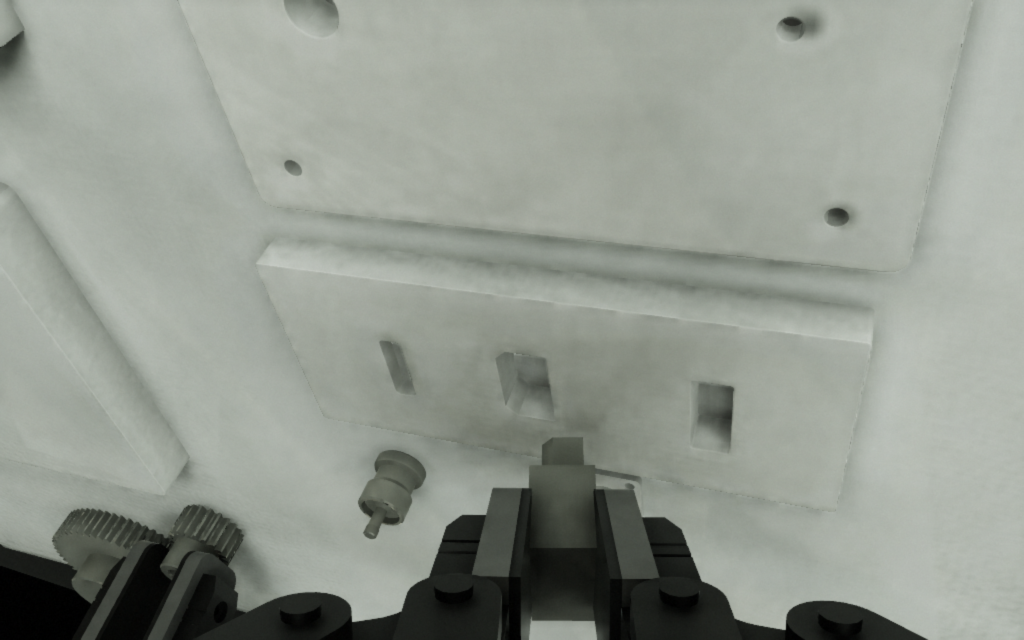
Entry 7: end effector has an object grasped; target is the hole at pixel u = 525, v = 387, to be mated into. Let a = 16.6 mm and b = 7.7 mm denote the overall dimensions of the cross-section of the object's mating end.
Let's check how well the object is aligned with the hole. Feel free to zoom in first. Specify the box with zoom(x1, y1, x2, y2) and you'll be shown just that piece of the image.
zoom(450, 250, 840, 640)
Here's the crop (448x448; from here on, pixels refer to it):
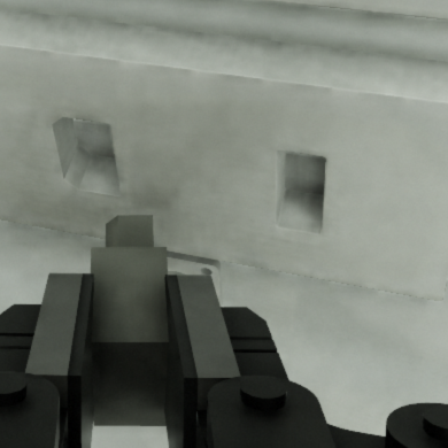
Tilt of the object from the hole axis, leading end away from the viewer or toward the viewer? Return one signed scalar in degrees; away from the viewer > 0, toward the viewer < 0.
+12
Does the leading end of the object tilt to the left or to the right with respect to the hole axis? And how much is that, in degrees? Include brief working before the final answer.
Leading end at (129, 249)
20 mm back along its center line: (130, 348)
If it were straight, that would be at (95, 353)
The difference has a component of 30.2 px to the right
At about 6.52 px/mm, that's 30.2 / 6.52 = 4.6 mm
Its back end leans asin(4.6 / 20) = 13° that way, so its leading end points to the left
Answer: Left, 13 degrees
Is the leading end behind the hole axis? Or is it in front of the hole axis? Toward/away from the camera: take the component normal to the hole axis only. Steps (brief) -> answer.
Leading end at (129, 249), hole at (86, 157)
Gap along the axis ≈ 13.1 mm
Pushed straight in, it lands at (150, 188)
Its miss has a component of 7.2 px away from the viewer
Scale that way ≈ 3.33 px/mm
Offset = 7.2 / 3.33 = 2.2 mm
Answer: Behind
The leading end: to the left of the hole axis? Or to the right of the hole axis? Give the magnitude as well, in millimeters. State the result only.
Right, 12.4 mm
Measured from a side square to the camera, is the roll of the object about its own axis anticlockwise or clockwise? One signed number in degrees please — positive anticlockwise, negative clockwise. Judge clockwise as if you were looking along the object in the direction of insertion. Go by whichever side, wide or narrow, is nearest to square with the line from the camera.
+1
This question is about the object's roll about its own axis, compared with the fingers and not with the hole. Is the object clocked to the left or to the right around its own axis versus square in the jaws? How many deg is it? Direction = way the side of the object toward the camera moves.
Left, 1 degree
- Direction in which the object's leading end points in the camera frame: [0.04, -0.63, 0.77]
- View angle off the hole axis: 54 degrees
